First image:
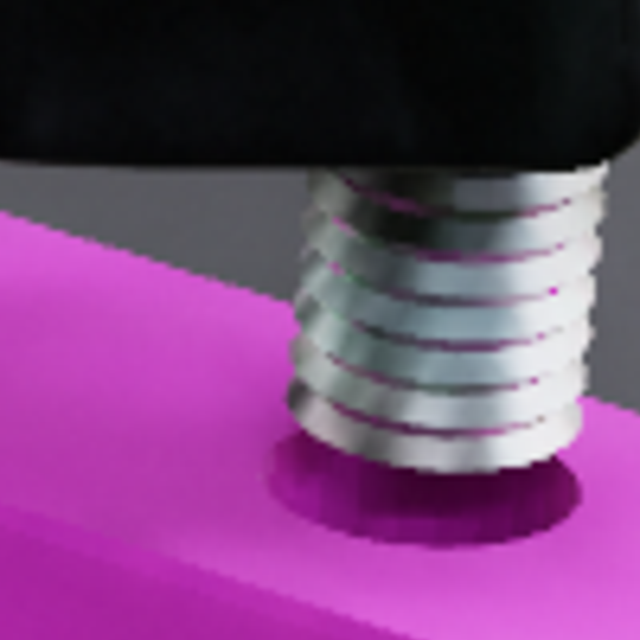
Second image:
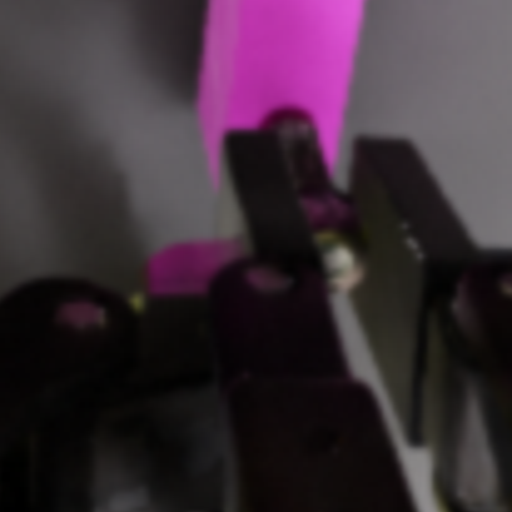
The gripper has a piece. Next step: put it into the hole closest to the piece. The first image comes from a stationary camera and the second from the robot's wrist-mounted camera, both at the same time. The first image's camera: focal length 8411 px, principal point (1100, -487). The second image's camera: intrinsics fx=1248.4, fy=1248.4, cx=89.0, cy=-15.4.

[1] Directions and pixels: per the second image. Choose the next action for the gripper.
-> It's lined up and straight, so guide it straight in.
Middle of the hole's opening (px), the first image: (420, 480)
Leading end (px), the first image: (433, 405)
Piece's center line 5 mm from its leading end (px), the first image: (450, 233)
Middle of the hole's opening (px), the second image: (286, 130)
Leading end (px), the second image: (290, 140)
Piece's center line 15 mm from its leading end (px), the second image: (310, 213)
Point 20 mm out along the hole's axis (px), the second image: (317, 225)
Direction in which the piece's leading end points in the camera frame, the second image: [-0.04, -0.53, 0.85]
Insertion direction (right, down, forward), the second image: [-0.06, -0.51, 0.86]
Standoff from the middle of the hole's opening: 2.2 mm
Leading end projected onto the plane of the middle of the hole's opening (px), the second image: (287, 130)
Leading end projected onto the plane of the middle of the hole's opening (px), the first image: (426, 480)
